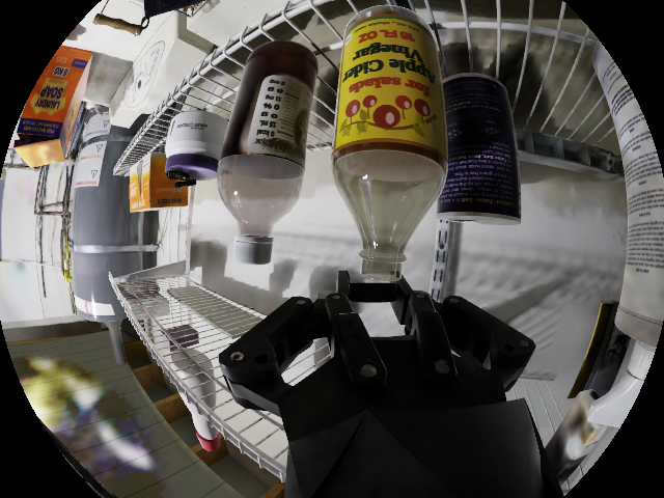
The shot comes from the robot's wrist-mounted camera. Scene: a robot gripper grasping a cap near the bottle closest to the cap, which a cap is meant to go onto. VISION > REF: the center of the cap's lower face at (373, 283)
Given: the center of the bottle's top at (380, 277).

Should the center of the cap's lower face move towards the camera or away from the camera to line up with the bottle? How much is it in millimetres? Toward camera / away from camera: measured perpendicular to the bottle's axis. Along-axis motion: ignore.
Unclear from this view: somewhere between 15 mm towards and 1 mm away. I'd look again from closer, or from another side.

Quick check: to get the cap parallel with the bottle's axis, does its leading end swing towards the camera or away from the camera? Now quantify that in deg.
Towards, 13 degrees

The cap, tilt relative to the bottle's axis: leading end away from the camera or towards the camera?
Away

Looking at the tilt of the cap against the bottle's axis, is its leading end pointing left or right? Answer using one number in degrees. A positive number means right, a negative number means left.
-7

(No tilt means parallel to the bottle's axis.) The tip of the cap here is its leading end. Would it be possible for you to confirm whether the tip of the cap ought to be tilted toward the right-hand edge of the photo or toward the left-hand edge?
It ought to be tilted toward the right-hand edge.
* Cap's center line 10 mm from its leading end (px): (373, 298)
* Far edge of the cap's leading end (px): (373, 283)
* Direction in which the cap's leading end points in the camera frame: [0.02, -0.99, 0.17]
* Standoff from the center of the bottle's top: 6 mm
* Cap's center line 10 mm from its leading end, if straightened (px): (371, 298)
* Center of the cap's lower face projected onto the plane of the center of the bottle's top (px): (374, 273)
